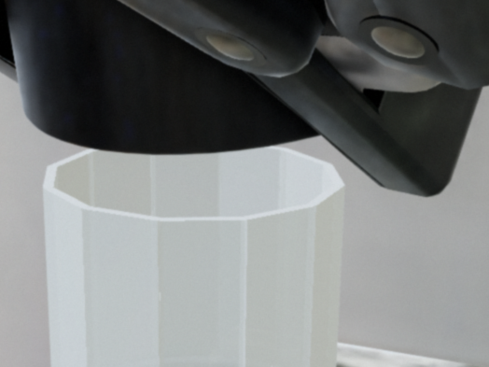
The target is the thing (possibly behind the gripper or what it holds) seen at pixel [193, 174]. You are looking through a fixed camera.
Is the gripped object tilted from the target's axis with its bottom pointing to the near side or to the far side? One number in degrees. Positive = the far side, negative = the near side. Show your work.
Bottom at (222, 86)
10 mm back along its center line: (213, 2)
If it were straight, that would be at (223, 0)
The difference has a component of 1.1 px to the near side
At about 1.24 px/mm, that's 1.1 / 1.24 = 0.9 mm
Its tail end leans asin(0.9 / 10) = 5° that way, so its bottom points to the far side
Answer: 5
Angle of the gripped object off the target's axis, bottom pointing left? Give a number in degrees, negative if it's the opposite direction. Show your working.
Bottom at (222, 86)
10 mm back along its center line: (213, 2)
If it were straight, that would be at (223, 0)
The difference has a component of 9.5 px left
At about 8.65 px/mm, that's 9.5 / 8.65 = 1.1 mm
Its tail end leans asin(1.1 / 10) = 6° that way, so its bottom points right
Answer: -6
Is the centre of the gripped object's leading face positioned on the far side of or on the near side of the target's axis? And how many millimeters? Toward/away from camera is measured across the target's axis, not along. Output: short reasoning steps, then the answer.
Bottom at (222, 86), target at (193, 174)
Gap along the axis ≈ 15.9 mm
Pushed straight on, it lands at (220, 214)
Its miss has a component of 39.4 px to the near side
Scale that way ≈ 2.22 px/mm
Offset = 39.4 / 2.22 = 17.7 mm
Answer: near side, 17.7 mm
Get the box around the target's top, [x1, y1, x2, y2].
[43, 138, 344, 220]
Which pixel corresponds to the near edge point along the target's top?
(191, 221)
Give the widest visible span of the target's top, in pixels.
301 px
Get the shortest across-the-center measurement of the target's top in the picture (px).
83 px
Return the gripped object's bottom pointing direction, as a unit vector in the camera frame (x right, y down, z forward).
[0.08, 0.89, 0.45]
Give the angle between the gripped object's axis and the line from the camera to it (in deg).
73 degrees
